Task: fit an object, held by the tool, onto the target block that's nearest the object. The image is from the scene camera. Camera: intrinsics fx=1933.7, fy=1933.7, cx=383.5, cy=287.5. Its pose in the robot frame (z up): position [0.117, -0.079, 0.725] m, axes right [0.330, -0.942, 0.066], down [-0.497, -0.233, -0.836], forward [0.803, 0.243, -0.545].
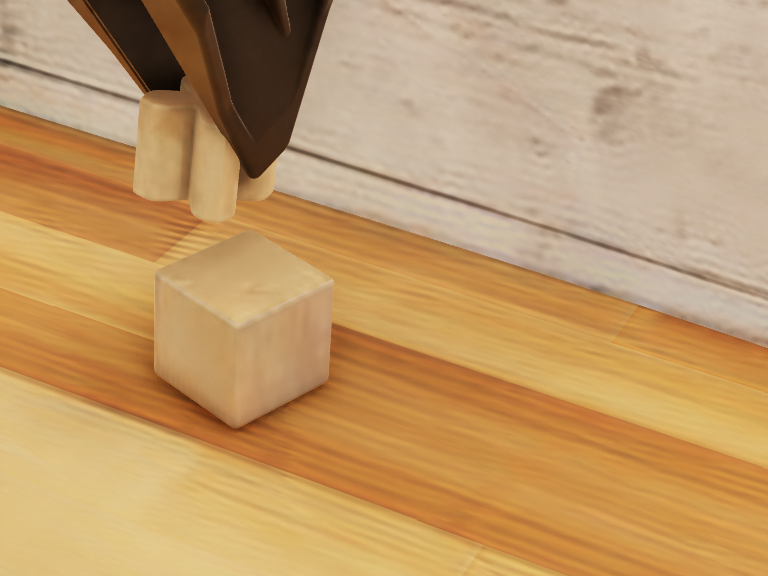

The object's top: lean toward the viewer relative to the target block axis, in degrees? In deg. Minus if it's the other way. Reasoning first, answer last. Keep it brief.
Leading end at (203, 193)
10 mm back along its center line: (207, 154)
If it were straight, that would be at (204, 156)
The difference has a component of 1.9 px away from the viewer
At about 2.12 px/mm, that's 1.9 / 2.12 = 0.9 mm
Its top leans asin(0.9 / 10) = 5° that way, so its leading end points toward the viewer
=> -5
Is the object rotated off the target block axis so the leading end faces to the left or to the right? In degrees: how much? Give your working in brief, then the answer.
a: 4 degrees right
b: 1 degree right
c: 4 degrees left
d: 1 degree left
Leading end at (203, 193)
10 mm back along its center line: (207, 154)
If it were straight, that would be at (204, 156)
The difference has a component of 2.9 px to the right
At about 4.33 px/mm, that's 2.9 / 4.33 = 0.7 mm
Its top leans asin(0.7 / 10) = 4° that way, so its leading end points to the left
=> c
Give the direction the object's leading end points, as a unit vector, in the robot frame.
[-0.11, 0.03, -0.99]
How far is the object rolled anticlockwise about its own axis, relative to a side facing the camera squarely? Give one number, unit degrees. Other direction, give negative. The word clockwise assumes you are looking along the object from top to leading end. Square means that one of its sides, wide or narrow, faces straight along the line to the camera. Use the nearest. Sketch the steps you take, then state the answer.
Across its leading end, its midline runs from (157, 177) to (249, 210)
Square to the camera, that would run from (148, 188) to (258, 199)
So it's rolled about 31° clockwise
=> -31
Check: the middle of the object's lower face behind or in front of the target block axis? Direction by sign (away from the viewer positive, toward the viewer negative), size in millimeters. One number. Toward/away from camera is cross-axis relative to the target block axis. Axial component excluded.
15.7
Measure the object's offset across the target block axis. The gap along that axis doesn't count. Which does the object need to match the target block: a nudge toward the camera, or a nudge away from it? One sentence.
It needs a nudge toward the camera.
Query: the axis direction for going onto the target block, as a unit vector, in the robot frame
[0.00, 0.00, -1.00]
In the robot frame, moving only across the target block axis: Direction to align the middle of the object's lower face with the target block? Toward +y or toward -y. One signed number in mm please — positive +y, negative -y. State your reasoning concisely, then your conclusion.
Move to the right ≈ 10.0 mm, along [0.38, -0.92, 0.00]
Move away from the viewer ≈ -15.7 mm, along [0.92, 0.38, 0.00]
y: 10.0 × -0.92 + -15.7 × 0.38 = -15.2 mm
=> -15.2
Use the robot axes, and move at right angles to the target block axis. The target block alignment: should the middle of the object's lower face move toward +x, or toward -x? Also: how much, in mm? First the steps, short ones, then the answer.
Move to the right ≈ 10.0 mm, along [0.38, -0.92, 0.00]
Move away from the viewer ≈ -15.7 mm, along [0.92, 0.38, 0.00]
x: 10.0 × 0.38 + -15.7 × 0.92 = -10.6 mm
=> -x, 10.6 mm
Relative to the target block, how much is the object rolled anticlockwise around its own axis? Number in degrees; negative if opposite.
16
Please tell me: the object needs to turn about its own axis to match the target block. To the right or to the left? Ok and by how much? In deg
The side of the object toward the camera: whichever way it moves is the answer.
Left, 16 degrees
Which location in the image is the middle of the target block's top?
(244, 273)
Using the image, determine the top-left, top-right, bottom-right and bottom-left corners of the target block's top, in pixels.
(151, 268), (250, 225), (336, 277), (238, 325)
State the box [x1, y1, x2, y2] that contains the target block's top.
[151, 225, 336, 325]
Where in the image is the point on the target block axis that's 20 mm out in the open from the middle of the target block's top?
(247, 198)
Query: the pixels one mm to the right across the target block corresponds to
4.3
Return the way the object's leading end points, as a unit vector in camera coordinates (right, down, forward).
[-0.13, 0.88, 0.46]
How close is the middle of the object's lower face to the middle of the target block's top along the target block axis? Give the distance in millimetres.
11.8 mm
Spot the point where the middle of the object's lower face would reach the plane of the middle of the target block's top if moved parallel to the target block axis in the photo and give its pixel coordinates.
(202, 236)
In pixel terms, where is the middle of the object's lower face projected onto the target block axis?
(246, 229)
